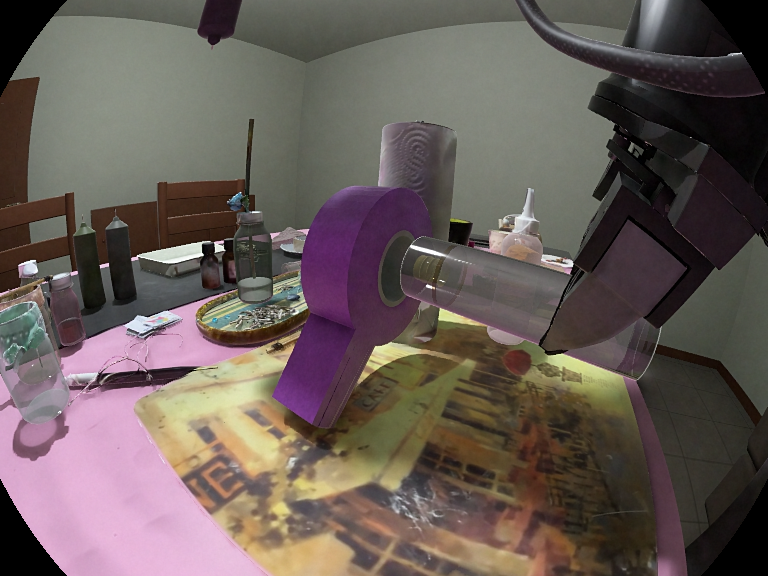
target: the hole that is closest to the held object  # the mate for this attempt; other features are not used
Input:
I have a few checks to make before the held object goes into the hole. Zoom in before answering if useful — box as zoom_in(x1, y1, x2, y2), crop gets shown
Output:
zoom_in(340, 140, 620, 420)
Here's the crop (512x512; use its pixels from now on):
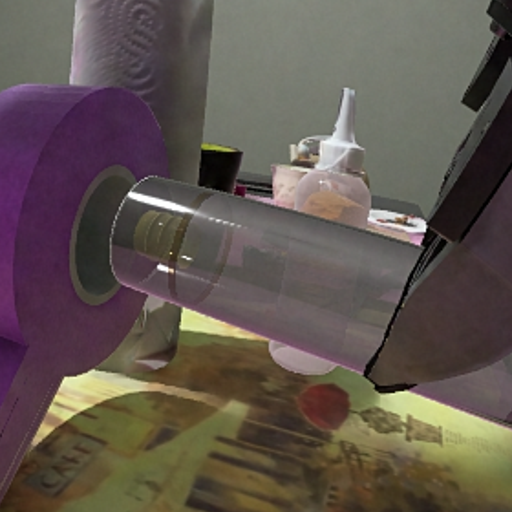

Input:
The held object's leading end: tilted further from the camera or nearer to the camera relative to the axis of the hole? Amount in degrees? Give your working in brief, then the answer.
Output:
If it were straight, the held object would be seen about 65° from end-on
It's seen about 59° from end-on
Its tail end leans 65 - 59 = 6° nearer to the camera, so its leading end points further from the camera
=> further, 6°

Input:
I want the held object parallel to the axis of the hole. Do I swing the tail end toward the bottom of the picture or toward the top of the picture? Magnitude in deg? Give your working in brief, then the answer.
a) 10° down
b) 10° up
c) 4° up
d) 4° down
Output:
Leading end at (144, 232)
50 mm back along its center line: (269, 270)
If it were straight, that would be at (276, 260)
The difference has a component of 11.0 px toward the bottom of the picture
At about 3.04 px/mm, that's 11.0 / 3.04 = 3.6 mm
Its tail end leans asin(3.6 / 50) = 4° that way, so its leading end points toward the top of the picture
=> c

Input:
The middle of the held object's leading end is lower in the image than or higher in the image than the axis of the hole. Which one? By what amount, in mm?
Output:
higher, 4.0 mm

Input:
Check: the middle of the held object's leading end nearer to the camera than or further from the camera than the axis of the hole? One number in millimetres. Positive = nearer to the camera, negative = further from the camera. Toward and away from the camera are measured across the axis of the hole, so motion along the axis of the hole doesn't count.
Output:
-14.6

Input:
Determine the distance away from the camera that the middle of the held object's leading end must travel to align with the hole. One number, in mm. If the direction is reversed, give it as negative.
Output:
-14.6

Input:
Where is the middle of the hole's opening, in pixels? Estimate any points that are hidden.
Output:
(109, 236)

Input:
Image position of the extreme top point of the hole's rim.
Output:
(122, 175)

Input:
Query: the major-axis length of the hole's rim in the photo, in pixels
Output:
123 px

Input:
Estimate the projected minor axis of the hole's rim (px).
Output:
58 px

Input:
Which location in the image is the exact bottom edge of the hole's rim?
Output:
(96, 296)

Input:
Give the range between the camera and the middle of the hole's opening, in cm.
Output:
18.9 cm

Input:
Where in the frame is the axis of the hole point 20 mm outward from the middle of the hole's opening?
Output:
(161, 247)

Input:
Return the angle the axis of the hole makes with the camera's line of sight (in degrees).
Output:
62°

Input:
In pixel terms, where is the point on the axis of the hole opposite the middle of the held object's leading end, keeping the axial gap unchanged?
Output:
(125, 239)

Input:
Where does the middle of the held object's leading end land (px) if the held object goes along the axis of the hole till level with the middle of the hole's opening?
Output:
(129, 229)
